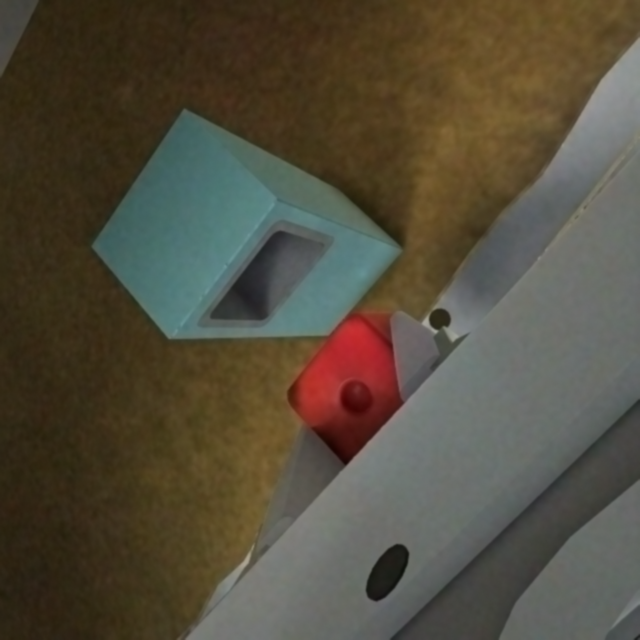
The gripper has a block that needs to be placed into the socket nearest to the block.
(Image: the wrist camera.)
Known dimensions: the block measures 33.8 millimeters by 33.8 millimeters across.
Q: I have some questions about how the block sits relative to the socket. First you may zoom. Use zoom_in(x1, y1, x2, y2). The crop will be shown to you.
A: zoom_in(170, 160, 500, 490)
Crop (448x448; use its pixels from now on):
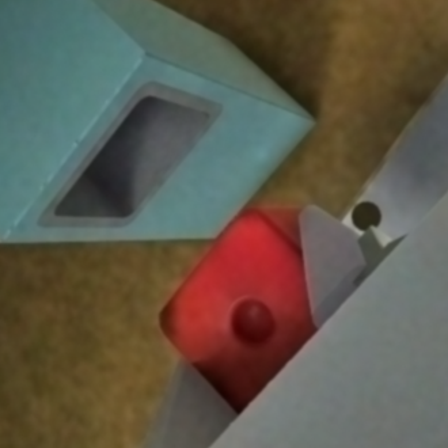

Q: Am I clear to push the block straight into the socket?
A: Yes. It's lined up and straight, so guide it straight in.

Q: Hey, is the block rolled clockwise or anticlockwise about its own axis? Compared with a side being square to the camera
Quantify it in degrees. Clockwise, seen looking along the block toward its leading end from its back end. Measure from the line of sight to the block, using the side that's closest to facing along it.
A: anticlockwise, 19 degrees

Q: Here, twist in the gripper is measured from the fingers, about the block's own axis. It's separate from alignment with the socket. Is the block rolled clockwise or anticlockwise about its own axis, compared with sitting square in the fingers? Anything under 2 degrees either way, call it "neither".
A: anticlockwise

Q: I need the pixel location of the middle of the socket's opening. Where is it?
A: (135, 162)

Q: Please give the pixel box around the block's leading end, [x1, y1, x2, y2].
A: [147, 201, 300, 320]

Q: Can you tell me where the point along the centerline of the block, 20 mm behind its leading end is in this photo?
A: (292, 323)

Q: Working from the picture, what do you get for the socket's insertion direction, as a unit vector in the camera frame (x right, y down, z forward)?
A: [-0.66, -0.68, 0.32]

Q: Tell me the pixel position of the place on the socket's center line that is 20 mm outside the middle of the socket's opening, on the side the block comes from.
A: (192, 221)

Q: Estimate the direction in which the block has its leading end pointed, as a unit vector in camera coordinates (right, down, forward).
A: [-0.67, -0.67, 0.32]

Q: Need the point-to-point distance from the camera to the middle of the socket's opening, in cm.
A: 19.2 cm

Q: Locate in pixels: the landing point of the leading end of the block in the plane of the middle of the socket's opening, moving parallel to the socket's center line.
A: (136, 162)

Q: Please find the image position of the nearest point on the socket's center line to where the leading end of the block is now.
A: (228, 258)

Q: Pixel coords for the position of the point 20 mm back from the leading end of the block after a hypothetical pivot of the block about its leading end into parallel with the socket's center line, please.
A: (291, 324)
